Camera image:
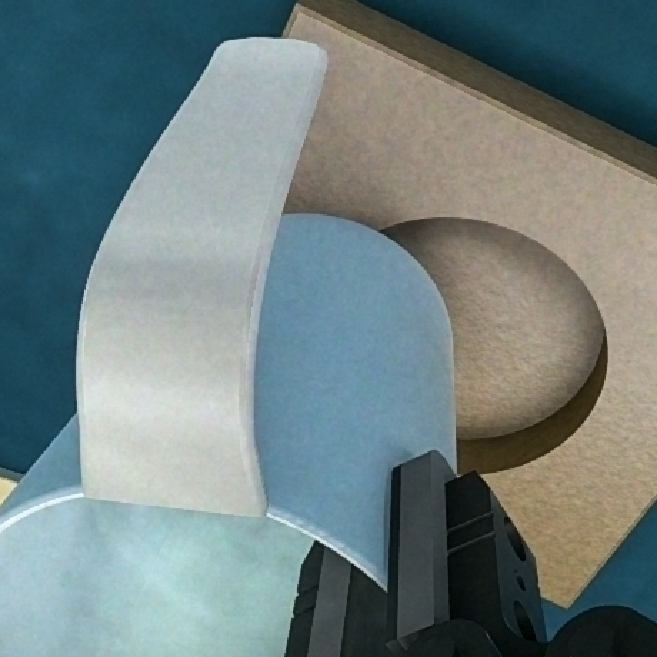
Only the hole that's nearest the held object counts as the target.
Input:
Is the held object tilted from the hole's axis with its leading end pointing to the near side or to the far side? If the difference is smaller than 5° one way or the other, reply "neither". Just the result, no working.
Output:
neither
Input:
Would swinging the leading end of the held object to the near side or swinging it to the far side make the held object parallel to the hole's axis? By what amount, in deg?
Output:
near side, 1°
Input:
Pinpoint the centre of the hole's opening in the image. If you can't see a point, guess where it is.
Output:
[451, 353]
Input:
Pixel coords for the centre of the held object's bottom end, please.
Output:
[317, 331]
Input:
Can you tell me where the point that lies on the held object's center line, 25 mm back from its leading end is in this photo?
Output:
[296, 393]
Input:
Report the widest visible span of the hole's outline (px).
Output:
307 px
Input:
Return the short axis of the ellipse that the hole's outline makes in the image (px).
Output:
255 px
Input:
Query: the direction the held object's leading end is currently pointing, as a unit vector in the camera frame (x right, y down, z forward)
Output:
[0.16, -0.41, 0.90]
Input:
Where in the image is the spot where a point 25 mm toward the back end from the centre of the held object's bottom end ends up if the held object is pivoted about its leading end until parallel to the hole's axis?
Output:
[296, 395]
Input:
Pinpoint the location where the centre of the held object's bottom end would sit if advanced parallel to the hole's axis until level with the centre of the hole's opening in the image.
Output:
[318, 328]
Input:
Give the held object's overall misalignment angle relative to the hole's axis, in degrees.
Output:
1°
